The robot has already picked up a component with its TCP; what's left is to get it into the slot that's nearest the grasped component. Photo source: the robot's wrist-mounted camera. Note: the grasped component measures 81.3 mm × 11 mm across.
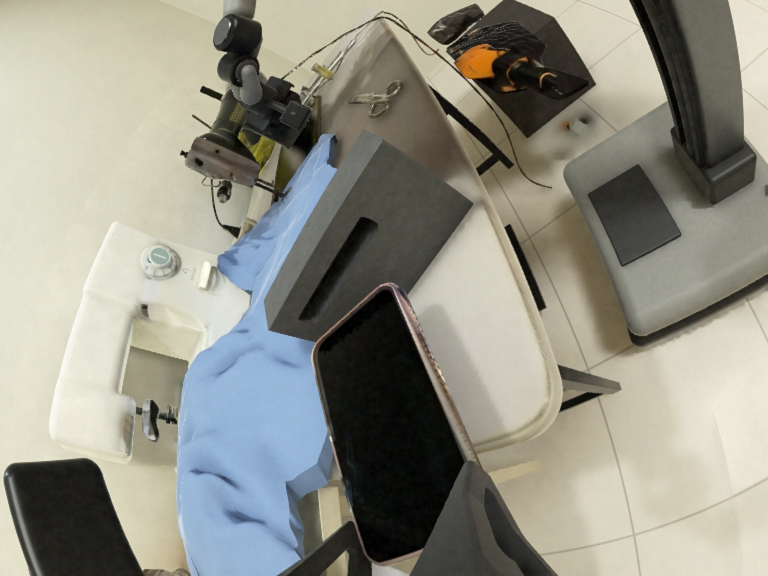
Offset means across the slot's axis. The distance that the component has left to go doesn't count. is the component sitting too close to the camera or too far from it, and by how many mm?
too far from the camera, 23.8 mm
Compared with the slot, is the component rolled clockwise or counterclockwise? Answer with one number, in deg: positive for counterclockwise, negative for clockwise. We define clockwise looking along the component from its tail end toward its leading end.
-10
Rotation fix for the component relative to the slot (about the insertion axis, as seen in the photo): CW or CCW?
CCW
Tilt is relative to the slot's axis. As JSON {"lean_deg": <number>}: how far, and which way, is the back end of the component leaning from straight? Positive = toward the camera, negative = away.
{"lean_deg": -4}
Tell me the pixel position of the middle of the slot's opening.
(336, 274)
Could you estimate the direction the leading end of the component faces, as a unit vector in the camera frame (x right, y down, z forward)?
[-0.28, -0.66, 0.70]
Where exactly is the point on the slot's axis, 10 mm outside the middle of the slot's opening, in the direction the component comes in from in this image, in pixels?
(340, 283)
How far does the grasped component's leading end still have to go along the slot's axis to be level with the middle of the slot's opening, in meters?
0.0157 m
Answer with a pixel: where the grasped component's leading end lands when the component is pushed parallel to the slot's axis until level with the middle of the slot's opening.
(344, 301)
